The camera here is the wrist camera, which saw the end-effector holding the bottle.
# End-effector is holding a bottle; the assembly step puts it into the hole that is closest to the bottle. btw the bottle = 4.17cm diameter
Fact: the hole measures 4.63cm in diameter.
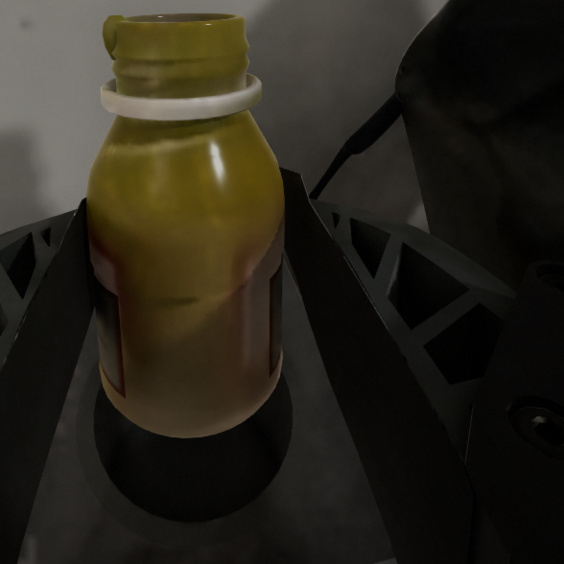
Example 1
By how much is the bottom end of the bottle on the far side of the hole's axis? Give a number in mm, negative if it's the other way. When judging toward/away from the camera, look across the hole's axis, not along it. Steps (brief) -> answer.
Leading end at (192, 364), hole at (193, 401)
Gap along the axis ≈ 9.2 mm
Pushed straight in, it lands at (192, 389)
Its miss has a component of 12.2 px to the far side
Scale that way ≈ 4.16 px/mm
Offset = 12.2 / 4.16 = 2.9 mm
So: 2.9

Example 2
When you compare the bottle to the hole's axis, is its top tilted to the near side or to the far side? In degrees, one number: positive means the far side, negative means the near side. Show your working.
Leading end at (192, 364)
50 mm back along its center line: (184, 163)
If it were straight, that would be at (190, 191)
The difference has a component of 33.1 px to the far side
At about 2.97 px/mm, that's 33.1 / 2.97 = 11.1 mm
Its top leans asin(11.1 / 50) = 13° that way, so its leading end points to the near side
So: 13
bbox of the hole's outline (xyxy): [93, 318, 292, 521]
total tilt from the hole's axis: 13 degrees
